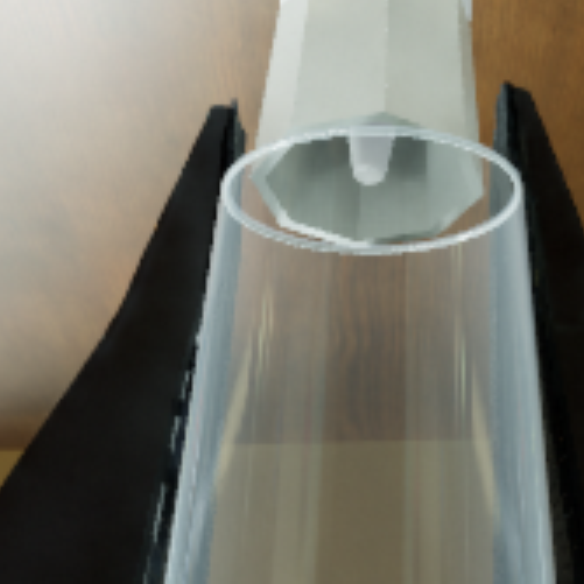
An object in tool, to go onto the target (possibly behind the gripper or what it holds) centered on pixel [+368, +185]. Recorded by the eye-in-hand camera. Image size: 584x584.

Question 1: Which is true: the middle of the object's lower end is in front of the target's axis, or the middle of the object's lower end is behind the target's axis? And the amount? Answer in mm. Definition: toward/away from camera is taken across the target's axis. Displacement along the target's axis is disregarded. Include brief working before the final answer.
Leading end at [373, 194], target at [368, 185]
Gap along the axis ≈ 3.5 mm
Pushed straight on, it lands at [375, 166]
Its miss has a component of 19.9 px toward the viewer
Scale that way ≈ 5.45 px/mm
Offset = 19.9 / 5.45 = 3.7 mm
=> 3.7 mm in front
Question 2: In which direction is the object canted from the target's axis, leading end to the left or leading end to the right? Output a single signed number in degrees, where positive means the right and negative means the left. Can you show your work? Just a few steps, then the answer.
Leading end at [373, 194]
20 mm back along its center line: [367, 416]
If it were straight, that would be at [365, 403]
The difference has a component of 2.4 px to the right
At about 11.61 px/mm, that's 2.4 / 11.61 = 0.2 mm
Its back end leans asin(0.2 / 20) = 1° that way, so its leading end points to the left
=> -1
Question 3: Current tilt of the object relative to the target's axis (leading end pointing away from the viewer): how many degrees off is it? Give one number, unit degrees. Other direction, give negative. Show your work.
Leading end at [373, 194]
20 mm back along its center line: [367, 416]
If it were straight, that would be at [365, 403]
The difference has a component of 17.5 px away from the viewer
At about 4.84 px/mm, that's 17.5 / 4.84 = 3.6 mm
Its back end leans asin(3.6 / 20) = 10° that way, so its leading end points toward the viewer
=> -10
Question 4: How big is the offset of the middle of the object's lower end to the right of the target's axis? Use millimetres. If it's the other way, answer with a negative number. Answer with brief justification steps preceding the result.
Leading end at [373, 194], target at [368, 185]
Gap along the axis ≈ 3.5 mm
Pushed straight on, it lands at [375, 166]
Its miss has a component of 5.2 px to the right
Scale that way ≈ 9.23 px/mm
Offset = 5.2 / 9.23 = 0.6 mm
=> 0.6
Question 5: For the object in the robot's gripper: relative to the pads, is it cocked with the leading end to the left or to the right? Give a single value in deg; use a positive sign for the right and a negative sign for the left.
1
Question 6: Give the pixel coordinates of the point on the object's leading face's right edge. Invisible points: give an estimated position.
[521, 195]
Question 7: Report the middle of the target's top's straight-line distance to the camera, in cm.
9.6 cm
